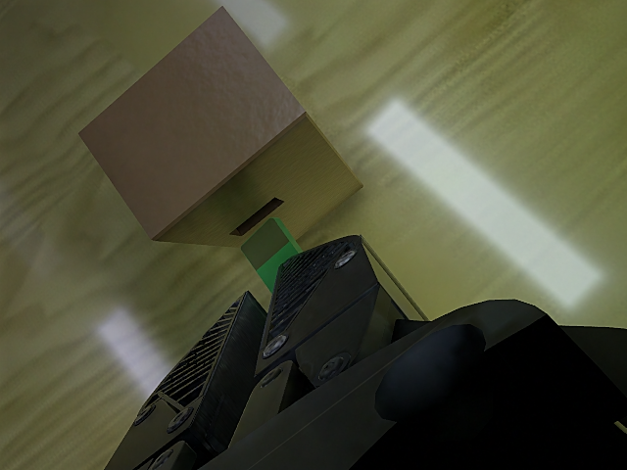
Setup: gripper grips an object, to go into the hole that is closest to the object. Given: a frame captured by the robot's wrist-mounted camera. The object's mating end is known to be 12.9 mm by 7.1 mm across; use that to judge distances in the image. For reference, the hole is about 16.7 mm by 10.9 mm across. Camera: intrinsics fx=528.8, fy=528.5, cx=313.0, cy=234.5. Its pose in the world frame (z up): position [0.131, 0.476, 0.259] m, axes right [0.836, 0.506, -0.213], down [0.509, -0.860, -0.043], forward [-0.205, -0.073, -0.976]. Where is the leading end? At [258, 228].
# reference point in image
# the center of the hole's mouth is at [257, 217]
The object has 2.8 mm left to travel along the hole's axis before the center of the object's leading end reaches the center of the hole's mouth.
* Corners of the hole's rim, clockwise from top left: [228, 234], [274, 197], [284, 201], [241, 236]
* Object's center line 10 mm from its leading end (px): [278, 257]
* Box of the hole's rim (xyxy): [228, 197, 284, 236]
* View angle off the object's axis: 83°
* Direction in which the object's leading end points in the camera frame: [-0.58, -0.81, 0.06]
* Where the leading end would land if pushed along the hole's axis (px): [252, 220]
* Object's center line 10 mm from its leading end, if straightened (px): [278, 256]
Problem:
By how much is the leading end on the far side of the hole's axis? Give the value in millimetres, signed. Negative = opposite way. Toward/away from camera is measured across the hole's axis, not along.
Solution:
-0.4
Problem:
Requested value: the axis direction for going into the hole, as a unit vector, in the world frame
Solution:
[-0.93, 0.37, 0.00]
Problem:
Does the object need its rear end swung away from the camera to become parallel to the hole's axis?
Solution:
No
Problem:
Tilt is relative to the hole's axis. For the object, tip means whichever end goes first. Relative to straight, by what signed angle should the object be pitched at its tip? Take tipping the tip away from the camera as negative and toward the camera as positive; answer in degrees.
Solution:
-6°
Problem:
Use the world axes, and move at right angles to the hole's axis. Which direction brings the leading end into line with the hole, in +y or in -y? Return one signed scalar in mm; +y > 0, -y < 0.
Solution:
1.5
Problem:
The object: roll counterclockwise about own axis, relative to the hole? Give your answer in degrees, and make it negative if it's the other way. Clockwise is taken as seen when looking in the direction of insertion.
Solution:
1
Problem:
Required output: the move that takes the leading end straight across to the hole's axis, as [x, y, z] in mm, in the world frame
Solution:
[0.6, 1.5, -0.7]
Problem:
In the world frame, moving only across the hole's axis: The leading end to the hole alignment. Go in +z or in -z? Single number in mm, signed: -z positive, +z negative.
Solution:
0.7
